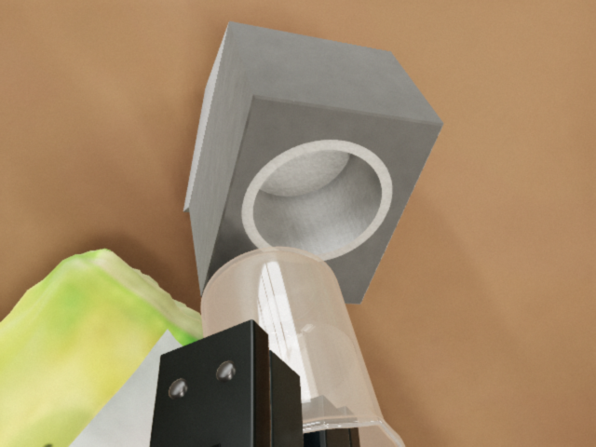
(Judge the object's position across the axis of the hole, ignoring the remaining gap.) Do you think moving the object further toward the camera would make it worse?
Yes
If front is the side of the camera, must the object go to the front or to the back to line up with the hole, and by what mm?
To the back, 5.5 mm.
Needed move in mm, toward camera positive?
-5.5 mm
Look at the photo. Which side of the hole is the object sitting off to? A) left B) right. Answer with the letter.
A
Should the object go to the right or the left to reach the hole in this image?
The right
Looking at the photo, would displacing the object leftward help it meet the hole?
No
